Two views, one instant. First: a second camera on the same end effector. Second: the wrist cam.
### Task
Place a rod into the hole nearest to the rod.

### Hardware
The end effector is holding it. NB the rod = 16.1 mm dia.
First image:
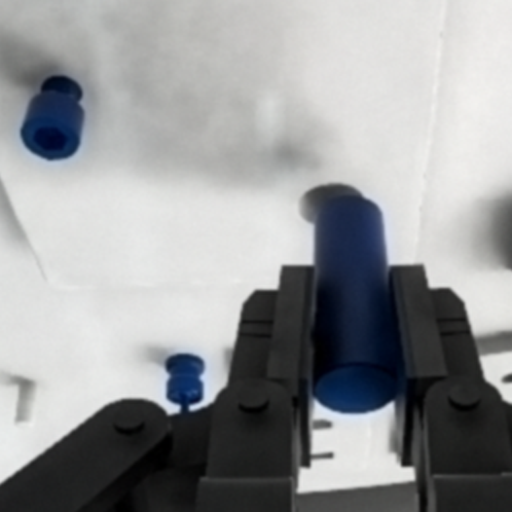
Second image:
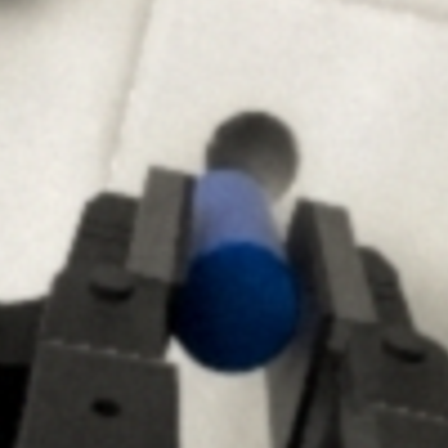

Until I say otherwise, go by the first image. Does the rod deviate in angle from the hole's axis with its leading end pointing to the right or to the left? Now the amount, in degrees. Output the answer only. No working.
Right, 4°

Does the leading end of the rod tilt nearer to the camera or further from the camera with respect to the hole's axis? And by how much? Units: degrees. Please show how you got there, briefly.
If it were straight, the rod would be seen about 52° from end-on
It's seen about 40° from end-on
Its tail end leans 52 - 40 = 12° nearer to the camera, so its leading end points further from the camera
Answer: Further, 12°

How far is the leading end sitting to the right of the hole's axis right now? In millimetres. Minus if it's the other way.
3.8

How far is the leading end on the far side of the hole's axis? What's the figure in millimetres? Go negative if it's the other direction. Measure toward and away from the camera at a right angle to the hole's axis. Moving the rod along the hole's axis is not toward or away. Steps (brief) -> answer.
Leading end at (348,220), hole at (330,205)
Gap along the axis ≈ 13.6 mm
Pushed straight in, it lands at (342,177)
Its miss has a component of 26.8 px nearer to the camera
Scale that way ≈ 2.6 px/mm
Offset = 26.8 / 2.6 = 10.3 mm
Answer: -10.3
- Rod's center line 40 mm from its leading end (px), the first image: (354,353)
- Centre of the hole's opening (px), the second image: (253,160)
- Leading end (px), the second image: (223,219)
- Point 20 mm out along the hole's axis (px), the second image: (254,155)
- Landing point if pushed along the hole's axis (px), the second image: (224,219)

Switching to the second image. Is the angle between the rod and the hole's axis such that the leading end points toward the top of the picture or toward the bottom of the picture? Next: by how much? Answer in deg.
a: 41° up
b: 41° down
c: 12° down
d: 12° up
d

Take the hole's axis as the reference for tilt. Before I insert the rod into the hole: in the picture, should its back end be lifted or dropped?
Lifted
